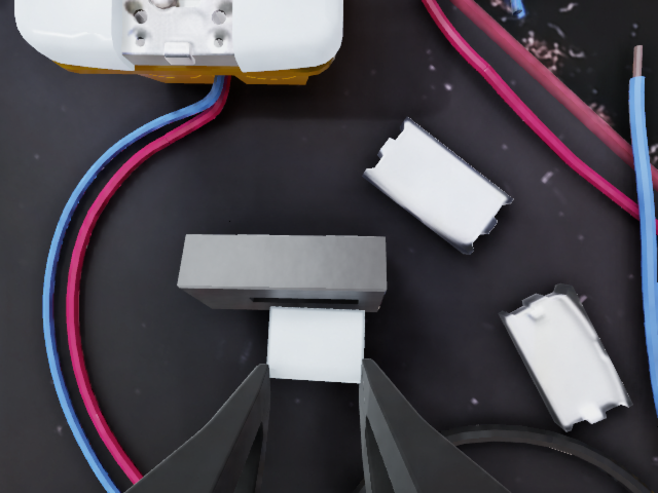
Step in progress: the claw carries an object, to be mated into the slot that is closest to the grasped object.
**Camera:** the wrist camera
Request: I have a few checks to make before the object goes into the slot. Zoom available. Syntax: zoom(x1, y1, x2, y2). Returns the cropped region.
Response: zoom(200, 220, 460, 480)
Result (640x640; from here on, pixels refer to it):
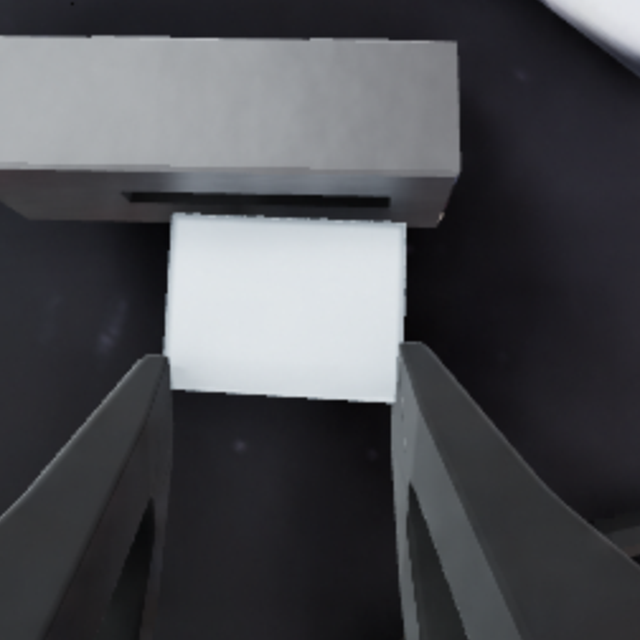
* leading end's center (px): [288, 218]
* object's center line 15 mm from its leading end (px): [283, 349]
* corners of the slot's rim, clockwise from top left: [118, 191], [391, 196], [389, 207], [130, 202]
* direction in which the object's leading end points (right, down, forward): [0.04, -0.99, 0.14]
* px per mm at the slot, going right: 8.6
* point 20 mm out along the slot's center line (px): [247, 380]
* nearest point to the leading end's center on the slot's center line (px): [256, 213]
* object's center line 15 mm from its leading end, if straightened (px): [283, 350]
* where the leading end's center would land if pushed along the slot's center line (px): [289, 205]
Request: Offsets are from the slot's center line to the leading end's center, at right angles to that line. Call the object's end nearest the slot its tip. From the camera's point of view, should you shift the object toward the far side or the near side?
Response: The near side
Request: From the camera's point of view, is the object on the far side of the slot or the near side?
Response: The far side
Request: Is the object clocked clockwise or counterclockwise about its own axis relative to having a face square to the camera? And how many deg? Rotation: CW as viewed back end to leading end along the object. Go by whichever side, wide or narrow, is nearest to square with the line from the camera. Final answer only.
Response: 8.3° counterclockwise
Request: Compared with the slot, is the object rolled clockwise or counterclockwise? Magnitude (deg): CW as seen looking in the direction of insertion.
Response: 4.0° counterclockwise
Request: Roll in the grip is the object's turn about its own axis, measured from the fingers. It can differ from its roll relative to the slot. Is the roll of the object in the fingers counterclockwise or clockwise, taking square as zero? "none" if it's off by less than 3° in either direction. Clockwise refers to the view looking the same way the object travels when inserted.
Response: counterclockwise
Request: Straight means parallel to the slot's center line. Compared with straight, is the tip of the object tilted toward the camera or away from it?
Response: The tip is tilted 12.6° toward the camera.
